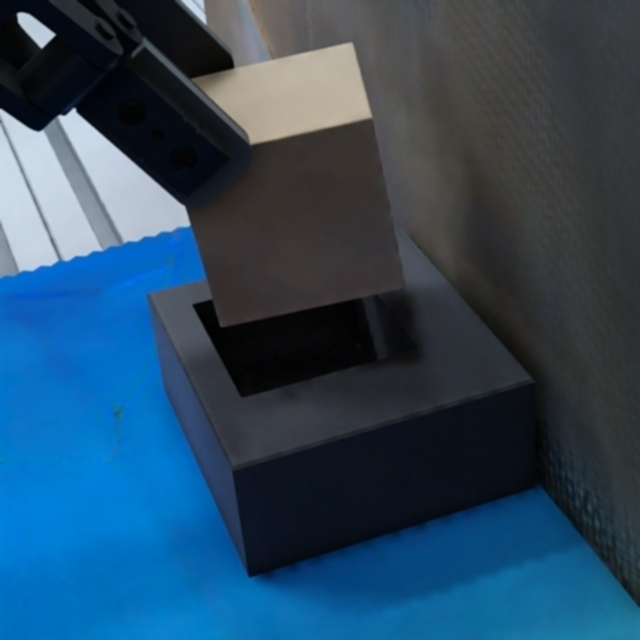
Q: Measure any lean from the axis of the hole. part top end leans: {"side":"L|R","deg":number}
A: {"side":"L","deg":7}
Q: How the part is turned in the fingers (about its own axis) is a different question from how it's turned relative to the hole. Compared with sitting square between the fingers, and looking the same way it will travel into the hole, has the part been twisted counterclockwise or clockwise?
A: clockwise
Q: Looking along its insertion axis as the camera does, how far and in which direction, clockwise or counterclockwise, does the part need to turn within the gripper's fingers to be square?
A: It needs to turn 3° counterclockwise in the fingers.
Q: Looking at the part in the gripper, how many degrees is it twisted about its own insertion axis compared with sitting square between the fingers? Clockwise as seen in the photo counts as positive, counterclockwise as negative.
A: 3°
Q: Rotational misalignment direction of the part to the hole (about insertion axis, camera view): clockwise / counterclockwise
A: clockwise
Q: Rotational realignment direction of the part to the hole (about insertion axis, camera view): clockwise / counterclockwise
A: counterclockwise
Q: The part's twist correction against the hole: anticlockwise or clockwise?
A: The twist correction is anticlockwise.
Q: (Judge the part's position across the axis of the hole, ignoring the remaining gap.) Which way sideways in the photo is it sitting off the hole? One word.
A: right
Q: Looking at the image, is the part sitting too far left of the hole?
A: No
